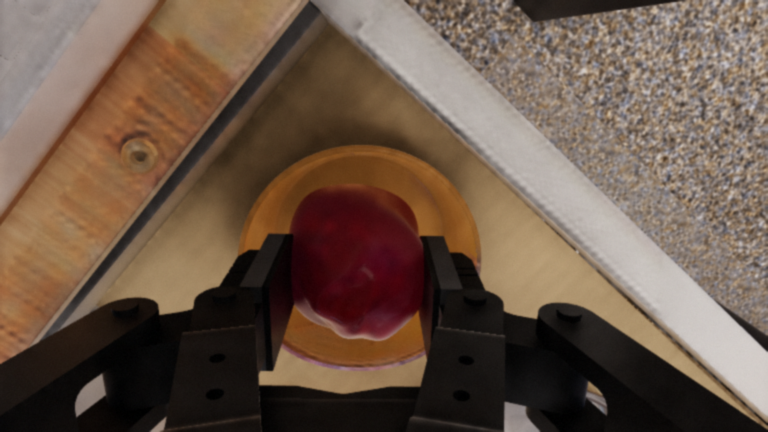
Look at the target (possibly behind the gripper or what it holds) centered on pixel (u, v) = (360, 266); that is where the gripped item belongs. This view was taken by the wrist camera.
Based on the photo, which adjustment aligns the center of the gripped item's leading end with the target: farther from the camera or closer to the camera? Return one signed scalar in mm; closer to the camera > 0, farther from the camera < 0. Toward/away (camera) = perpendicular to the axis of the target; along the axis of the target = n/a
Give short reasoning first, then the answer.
Leading end at (352, 240), target at (360, 266)
Gap along the axis ≈ 5.9 mm
Pushed straight in, it lands at (352, 234)
Its miss has a component of 32.4 px closer to the camera
Scale that way ≈ 2.79 px/mm
Offset = 32.4 / 2.79 = 11.6 mm
=> -11.6
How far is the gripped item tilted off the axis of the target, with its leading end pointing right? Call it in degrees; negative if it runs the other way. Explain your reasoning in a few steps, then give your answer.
Leading end at (352, 240)
30 mm back along its center line: (364, 287)
If it were straight, that would be at (353, 278)
The difference has a component of 9.9 px right
At about 3.71 px/mm, that's 9.9 / 3.71 = 2.7 mm
Its back end leans asin(2.7 / 30) = 5° that way, so its leading end points left
=> -5
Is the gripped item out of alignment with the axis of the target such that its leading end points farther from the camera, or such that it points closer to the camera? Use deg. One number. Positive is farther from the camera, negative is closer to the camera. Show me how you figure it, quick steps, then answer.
If it were straight, the gripped item would be seen about 20° from end-on
It's seen about 26° from end-on
Its back end leans 26 - 20 = 6° farther from the camera, so its leading end points closer to the camera
=> -6
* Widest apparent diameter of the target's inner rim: 231 px
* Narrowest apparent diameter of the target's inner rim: 213 px
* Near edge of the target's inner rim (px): (355, 151)
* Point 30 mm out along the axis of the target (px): (363, 306)
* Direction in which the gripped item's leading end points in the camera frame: [-0.16, -0.38, 0.91]
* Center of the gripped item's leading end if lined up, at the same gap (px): (361, 273)
